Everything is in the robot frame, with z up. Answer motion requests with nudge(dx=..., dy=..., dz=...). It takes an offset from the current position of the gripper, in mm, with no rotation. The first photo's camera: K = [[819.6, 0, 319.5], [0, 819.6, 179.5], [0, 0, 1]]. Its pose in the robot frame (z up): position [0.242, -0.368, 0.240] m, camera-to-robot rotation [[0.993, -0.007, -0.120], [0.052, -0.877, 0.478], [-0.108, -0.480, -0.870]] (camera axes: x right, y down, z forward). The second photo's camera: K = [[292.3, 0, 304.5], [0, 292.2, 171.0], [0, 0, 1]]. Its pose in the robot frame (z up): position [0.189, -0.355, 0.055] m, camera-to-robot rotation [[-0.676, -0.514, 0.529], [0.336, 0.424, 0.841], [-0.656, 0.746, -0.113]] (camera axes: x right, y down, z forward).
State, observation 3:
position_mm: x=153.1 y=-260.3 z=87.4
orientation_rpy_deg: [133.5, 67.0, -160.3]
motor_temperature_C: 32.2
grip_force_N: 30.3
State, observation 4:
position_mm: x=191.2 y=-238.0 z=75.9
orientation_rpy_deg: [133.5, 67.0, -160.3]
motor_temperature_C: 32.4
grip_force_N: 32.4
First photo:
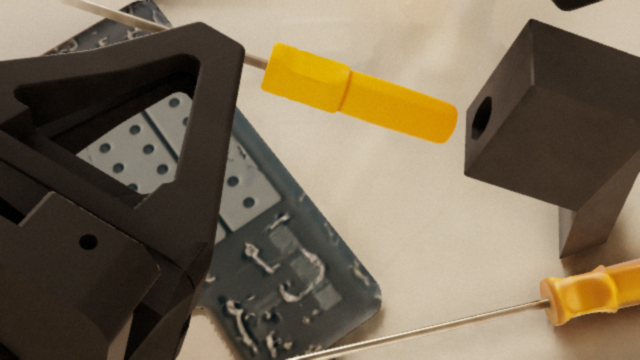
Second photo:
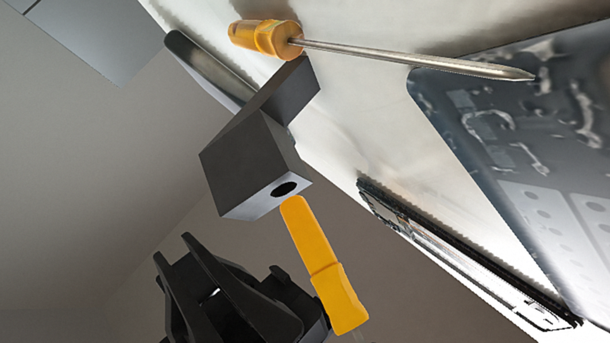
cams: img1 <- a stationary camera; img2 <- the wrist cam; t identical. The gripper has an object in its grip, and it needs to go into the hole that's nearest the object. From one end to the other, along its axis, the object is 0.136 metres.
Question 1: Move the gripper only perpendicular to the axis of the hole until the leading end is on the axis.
nudge(dx=1.1, dy=4.4, dz=1.1)
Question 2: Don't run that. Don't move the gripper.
nudge(dx=0.0, dy=0.0, dz=0.0)
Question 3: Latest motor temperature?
32.4 C
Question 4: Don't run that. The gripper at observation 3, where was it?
x=153.1 y=-260.3 z=87.4
